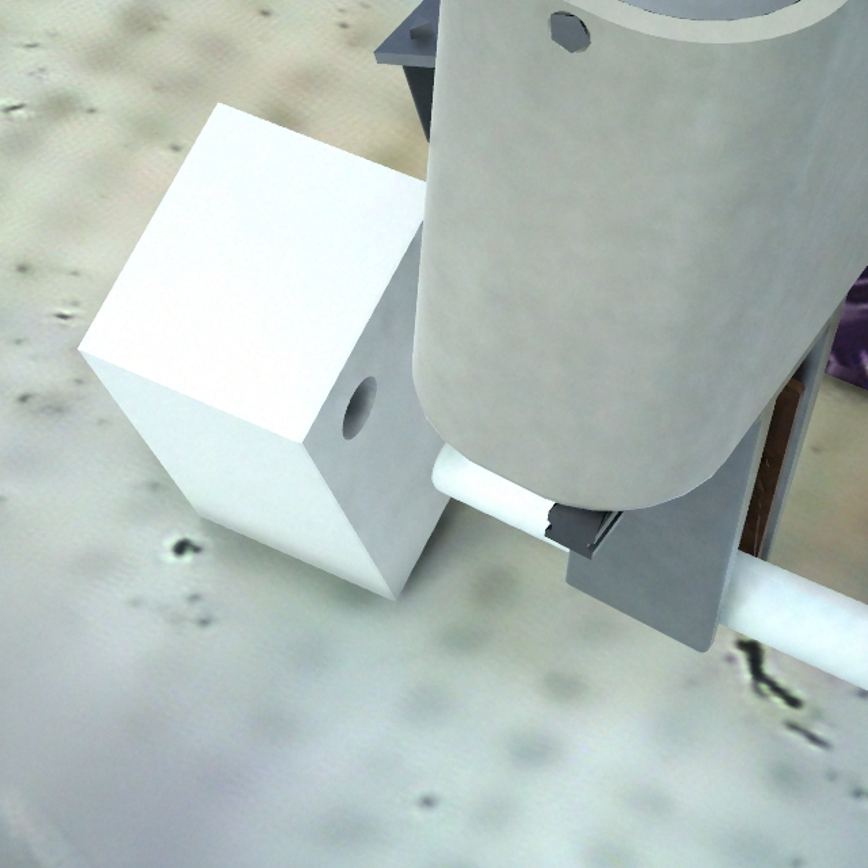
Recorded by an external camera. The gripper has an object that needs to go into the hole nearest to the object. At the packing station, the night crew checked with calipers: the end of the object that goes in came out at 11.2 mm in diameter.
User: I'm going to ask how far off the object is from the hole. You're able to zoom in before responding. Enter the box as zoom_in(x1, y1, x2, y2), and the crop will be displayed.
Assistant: zoom_in(230, 300, 600, 670)
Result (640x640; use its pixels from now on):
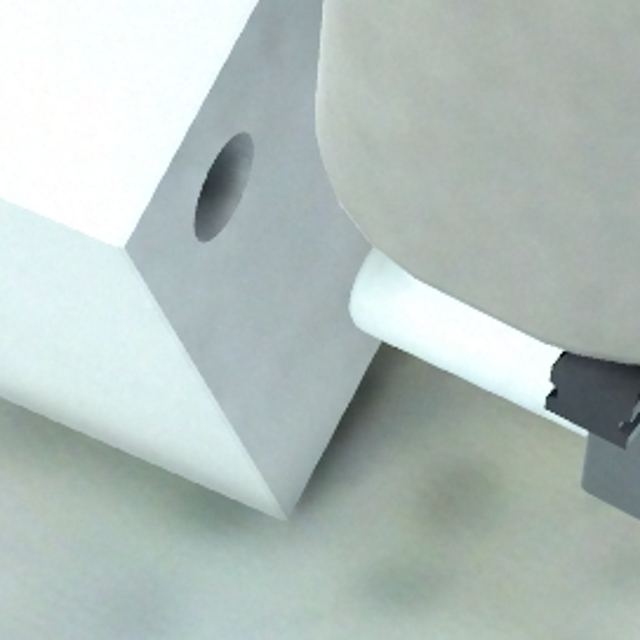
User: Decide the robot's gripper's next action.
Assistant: Move the object 2.8 mm toward the top of the picture and 4.0 mm to the near side. Then push it straight in.
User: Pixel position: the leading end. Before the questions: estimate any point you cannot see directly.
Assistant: (368, 278)
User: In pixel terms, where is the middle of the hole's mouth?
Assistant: (223, 187)
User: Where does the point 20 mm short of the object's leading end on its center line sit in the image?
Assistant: (544, 354)
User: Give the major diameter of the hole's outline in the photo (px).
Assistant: 119 px
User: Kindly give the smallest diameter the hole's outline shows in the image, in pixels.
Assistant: 41 px
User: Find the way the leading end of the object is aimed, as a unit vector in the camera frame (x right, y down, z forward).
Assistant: [-0.87, -0.37, 0.33]
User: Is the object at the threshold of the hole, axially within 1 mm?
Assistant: no
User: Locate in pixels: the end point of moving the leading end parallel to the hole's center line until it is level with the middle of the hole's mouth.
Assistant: (225, 218)
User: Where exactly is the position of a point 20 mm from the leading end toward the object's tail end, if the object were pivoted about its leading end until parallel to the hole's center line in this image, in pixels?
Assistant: (546, 352)
